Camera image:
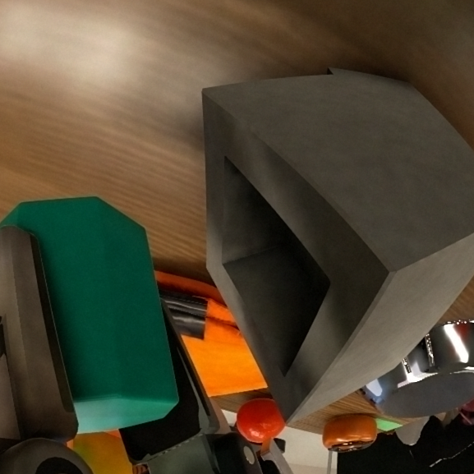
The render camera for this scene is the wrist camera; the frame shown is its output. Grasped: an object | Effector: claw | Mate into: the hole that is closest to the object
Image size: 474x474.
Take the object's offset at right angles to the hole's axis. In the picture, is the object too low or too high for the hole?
It's too low in the picture.
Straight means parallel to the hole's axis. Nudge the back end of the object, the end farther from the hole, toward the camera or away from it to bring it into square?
Away from it
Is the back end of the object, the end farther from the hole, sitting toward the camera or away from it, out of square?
Toward the camera
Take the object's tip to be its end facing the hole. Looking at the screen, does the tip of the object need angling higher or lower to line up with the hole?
Higher
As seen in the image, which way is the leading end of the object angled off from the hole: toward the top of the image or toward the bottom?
bottom
